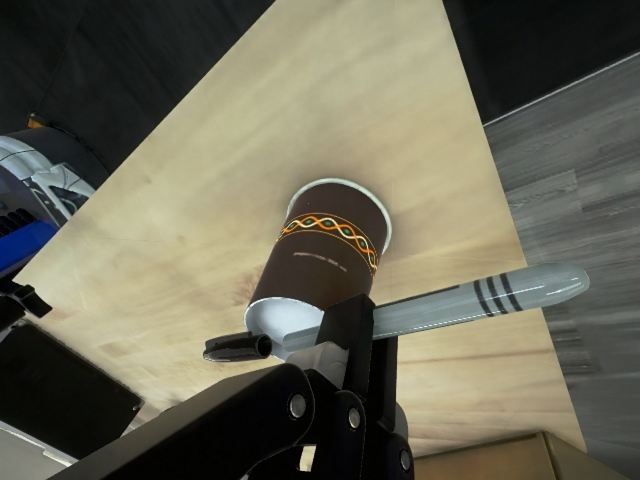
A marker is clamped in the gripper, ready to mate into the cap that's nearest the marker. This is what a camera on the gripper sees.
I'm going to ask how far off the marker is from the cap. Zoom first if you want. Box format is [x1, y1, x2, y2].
[230, 280, 330, 380]
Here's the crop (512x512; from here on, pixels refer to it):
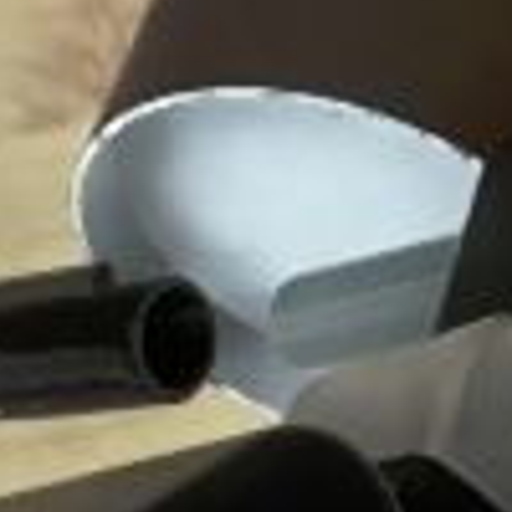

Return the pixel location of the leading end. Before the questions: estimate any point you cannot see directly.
(305, 321)

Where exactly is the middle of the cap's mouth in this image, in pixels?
(177, 338)

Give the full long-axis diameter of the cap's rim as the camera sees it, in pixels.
104 px

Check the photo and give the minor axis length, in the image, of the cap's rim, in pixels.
70 px

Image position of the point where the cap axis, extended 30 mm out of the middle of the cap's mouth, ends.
(403, 305)

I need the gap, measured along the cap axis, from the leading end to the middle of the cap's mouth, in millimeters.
19.7 mm

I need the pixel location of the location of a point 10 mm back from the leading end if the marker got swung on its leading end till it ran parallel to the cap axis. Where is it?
(387, 310)

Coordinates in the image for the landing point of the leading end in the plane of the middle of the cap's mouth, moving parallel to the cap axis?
(161, 342)

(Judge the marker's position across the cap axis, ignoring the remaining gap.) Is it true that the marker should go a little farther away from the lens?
Yes

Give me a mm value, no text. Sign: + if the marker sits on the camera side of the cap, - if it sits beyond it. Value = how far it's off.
2.3

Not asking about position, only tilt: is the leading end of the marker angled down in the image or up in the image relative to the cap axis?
down

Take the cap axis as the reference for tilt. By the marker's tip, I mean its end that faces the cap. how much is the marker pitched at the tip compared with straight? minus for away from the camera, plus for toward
-9.7°

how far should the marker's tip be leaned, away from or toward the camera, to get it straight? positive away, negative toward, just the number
-9.7°

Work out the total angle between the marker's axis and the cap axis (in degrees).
10.1 degrees

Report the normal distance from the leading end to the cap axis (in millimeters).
2.3 mm
